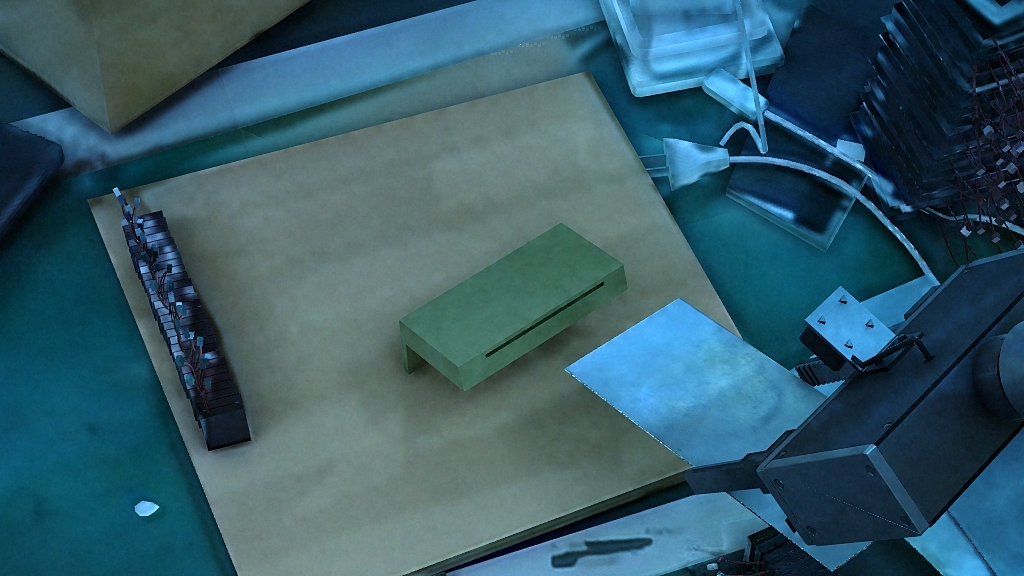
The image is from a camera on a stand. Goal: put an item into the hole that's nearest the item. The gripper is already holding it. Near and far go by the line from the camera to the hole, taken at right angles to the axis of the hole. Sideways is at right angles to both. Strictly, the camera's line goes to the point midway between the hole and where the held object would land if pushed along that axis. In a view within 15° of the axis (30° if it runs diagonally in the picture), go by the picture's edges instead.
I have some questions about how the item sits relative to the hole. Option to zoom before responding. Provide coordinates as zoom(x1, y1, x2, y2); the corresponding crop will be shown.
zoom(310, 110, 760, 560)
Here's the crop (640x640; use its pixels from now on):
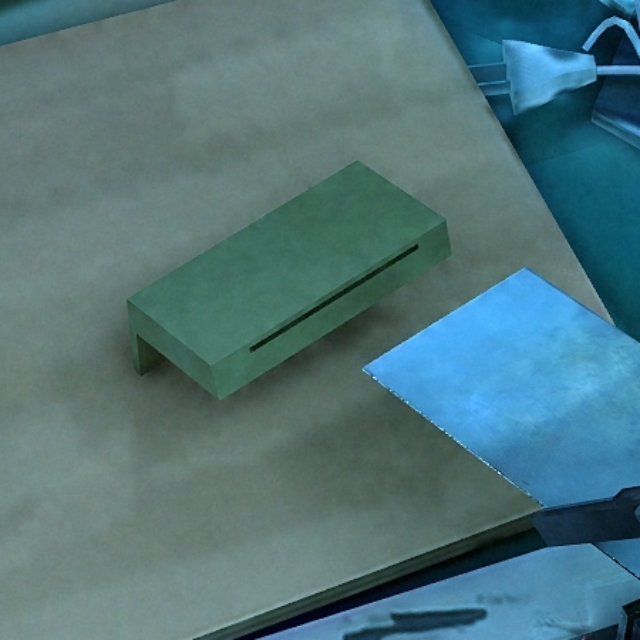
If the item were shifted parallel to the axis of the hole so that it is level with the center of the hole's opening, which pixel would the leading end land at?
(400,286)
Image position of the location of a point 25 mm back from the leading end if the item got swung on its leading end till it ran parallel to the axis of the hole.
(487,347)
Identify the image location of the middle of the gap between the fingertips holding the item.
(626,449)
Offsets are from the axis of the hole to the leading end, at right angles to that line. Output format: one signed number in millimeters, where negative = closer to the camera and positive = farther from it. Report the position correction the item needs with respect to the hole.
-26.4
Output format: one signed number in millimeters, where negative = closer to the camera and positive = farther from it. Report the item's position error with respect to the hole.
26.4
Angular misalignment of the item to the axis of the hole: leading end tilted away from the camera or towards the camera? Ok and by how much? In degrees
0 degrees
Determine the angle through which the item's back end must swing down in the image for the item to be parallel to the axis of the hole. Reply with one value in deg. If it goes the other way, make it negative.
0
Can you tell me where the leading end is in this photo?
(445,317)
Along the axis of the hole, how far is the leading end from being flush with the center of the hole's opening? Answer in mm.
27.3 mm
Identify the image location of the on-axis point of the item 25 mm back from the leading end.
(486,347)
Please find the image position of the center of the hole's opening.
(335,297)
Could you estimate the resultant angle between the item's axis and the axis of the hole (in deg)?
0 degrees
